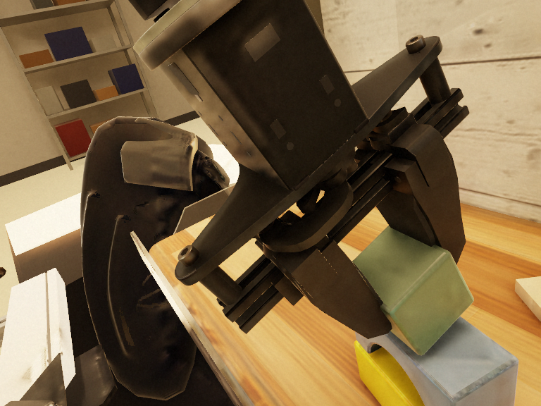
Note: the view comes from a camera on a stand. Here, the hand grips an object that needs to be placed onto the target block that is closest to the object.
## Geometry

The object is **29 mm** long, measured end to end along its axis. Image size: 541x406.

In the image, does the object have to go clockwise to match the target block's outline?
Yes.
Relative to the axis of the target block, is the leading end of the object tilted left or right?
Right
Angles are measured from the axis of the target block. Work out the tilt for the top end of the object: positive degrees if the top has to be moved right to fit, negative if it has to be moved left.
+17°
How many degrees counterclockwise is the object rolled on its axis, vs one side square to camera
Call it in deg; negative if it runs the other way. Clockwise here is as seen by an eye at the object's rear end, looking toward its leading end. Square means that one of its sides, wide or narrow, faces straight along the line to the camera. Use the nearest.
19
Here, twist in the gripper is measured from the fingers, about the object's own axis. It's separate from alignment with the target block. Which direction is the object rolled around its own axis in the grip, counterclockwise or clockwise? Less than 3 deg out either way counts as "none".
none
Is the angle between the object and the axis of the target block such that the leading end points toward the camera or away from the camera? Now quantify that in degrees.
14 deg away
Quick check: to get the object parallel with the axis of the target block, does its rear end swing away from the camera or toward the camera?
Away
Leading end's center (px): (419, 308)
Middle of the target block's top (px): (419, 321)
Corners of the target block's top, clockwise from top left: (347, 295), (398, 269), (521, 358), (452, 401)
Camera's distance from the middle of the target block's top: 15.9 cm
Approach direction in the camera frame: [0.23, 0.88, 0.42]
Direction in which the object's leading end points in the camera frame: [0.56, 0.68, 0.47]
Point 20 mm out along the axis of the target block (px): (417, 282)
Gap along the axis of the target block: 7 mm
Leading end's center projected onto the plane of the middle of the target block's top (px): (420, 322)
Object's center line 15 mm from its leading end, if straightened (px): (417, 277)
